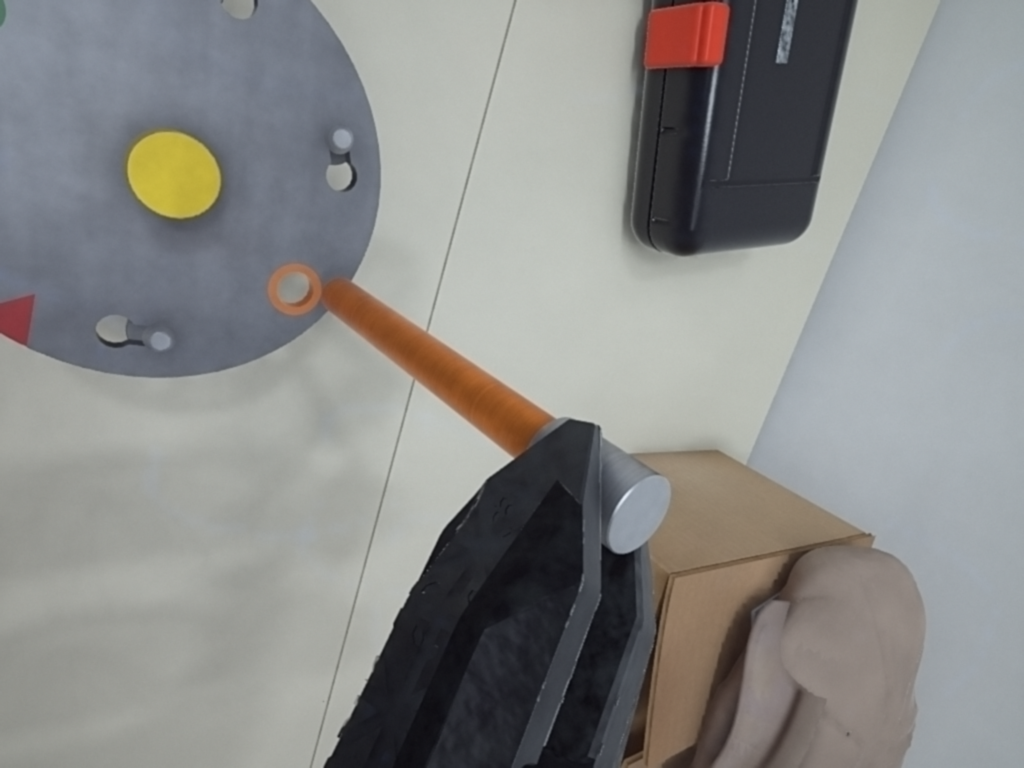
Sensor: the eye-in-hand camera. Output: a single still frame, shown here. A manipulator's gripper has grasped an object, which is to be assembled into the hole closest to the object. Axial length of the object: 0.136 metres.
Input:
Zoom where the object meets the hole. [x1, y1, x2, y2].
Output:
[230, 190, 400, 360]
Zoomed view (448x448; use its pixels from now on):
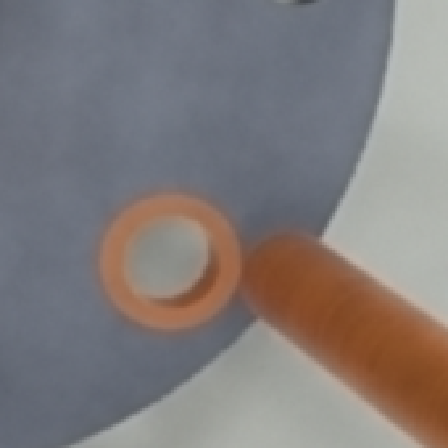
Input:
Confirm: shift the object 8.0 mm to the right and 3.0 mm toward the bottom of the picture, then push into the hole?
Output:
No. That move goes the wrong way. Swing the object's tail end 5.3 degrees to the left and 3.9 degrees toward the top of the picture, pivoting on its leading end. Shift the object 8.0 mm to the left and 3.0 mm toward the bottom of the picture. Then push it straight in.
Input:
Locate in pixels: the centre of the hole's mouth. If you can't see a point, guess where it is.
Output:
(172, 262)
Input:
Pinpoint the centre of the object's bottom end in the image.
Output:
(276, 269)
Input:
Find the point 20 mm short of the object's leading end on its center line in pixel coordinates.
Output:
(344, 319)
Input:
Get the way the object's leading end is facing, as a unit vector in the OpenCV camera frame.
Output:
[-0.60, -0.39, 0.70]
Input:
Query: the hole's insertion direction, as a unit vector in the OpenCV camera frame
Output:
[-0.52, -0.35, 0.78]
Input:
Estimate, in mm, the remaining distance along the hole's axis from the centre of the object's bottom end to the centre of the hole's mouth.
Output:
20.9 mm
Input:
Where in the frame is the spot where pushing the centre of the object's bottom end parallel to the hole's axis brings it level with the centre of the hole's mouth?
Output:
(229, 232)
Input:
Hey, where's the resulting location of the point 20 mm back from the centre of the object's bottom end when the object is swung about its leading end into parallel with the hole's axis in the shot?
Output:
(328, 311)
